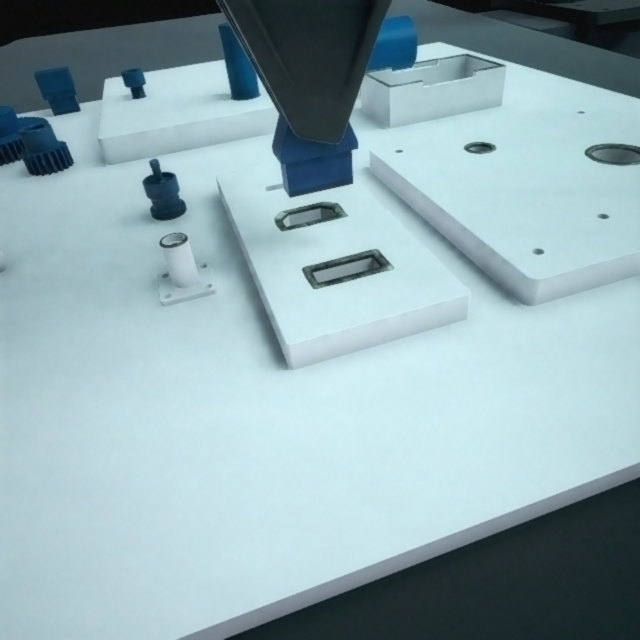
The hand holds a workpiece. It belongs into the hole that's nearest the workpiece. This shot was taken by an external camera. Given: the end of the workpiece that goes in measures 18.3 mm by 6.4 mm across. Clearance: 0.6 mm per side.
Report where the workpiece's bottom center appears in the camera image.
(318, 186)
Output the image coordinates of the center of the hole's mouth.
(346, 268)
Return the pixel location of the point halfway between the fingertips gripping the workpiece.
(310, 134)
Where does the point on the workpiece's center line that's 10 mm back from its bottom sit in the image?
(315, 150)
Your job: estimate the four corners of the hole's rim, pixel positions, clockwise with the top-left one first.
(310, 269), (372, 253), (383, 266), (318, 283)
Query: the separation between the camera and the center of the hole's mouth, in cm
14.0 cm
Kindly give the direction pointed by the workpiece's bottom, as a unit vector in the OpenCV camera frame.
[0.08, 0.77, 0.63]
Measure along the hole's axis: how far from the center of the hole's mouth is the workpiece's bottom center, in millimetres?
20.3 mm
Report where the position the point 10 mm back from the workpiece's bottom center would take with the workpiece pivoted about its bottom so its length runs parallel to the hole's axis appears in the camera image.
(314, 150)
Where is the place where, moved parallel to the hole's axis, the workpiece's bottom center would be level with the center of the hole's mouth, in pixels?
(324, 249)
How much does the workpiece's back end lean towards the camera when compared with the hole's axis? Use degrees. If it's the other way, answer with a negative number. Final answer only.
1
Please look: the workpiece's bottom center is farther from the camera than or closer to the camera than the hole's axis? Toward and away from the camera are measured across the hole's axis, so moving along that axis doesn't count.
Farther
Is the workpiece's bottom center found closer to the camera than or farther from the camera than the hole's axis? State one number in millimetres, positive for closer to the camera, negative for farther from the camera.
-11.2
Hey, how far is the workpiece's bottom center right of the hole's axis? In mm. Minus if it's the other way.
-5.9
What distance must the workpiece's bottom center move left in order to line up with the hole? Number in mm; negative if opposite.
-5.9
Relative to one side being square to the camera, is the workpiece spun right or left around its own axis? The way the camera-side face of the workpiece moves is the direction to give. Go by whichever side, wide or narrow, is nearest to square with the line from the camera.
Right
